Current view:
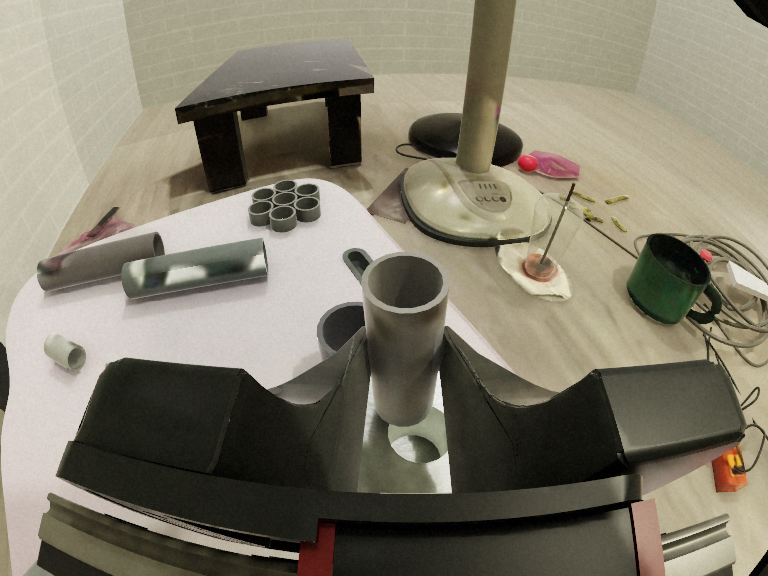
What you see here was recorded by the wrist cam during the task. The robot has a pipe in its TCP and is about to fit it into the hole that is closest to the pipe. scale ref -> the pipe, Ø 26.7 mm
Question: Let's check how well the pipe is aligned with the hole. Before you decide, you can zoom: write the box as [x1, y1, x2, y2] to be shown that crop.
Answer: [300, 250, 560, 510]
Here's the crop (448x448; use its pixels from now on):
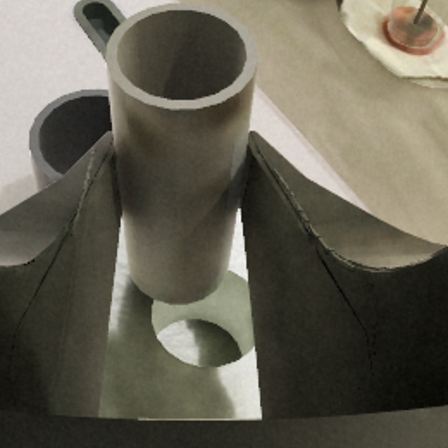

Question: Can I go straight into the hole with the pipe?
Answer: No. Tilt the pipe's rear end 3 degrees right, pivoting on its lower end. Shift the pipe 10.6 mm right and 12.4 mm to the near side. Then push it straight in.
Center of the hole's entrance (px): (208, 314)
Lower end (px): (178, 258)
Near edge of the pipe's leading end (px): (168, 304)
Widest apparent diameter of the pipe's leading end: 101 px
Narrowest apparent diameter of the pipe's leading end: 88 px
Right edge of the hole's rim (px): (264, 324)
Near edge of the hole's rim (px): (198, 366)
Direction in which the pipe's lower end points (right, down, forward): [0.03, 0.70, 0.71]
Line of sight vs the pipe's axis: 28 degrees
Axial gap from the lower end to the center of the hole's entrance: 4.3 mm
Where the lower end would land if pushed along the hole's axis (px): (177, 266)
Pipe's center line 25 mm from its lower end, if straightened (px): (186, 207)
